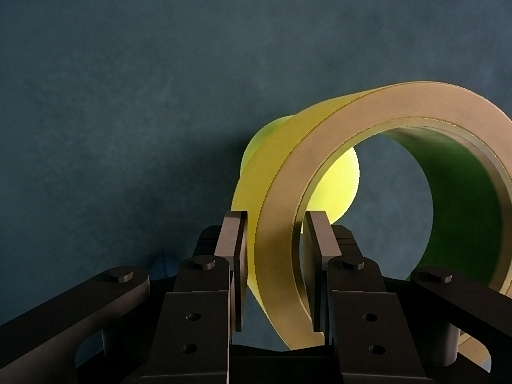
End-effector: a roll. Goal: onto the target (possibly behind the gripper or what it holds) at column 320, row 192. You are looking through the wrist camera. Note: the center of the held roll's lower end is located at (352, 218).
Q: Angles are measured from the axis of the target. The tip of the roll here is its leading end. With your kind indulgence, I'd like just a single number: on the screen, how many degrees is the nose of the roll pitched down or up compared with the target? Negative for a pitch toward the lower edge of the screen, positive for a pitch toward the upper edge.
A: -12.4°
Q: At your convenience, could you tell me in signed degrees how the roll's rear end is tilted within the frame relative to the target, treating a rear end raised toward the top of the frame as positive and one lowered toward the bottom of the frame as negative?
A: +12.4°
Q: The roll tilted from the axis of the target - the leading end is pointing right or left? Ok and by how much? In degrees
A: Right, 2.6°
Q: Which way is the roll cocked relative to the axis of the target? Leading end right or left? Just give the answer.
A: Right
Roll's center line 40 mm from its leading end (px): (398, 237)
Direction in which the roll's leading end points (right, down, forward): [-0.20, -0.11, 0.97]
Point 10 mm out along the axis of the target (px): (328, 199)
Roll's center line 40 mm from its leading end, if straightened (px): (402, 260)
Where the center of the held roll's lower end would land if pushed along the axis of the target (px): (320, 191)
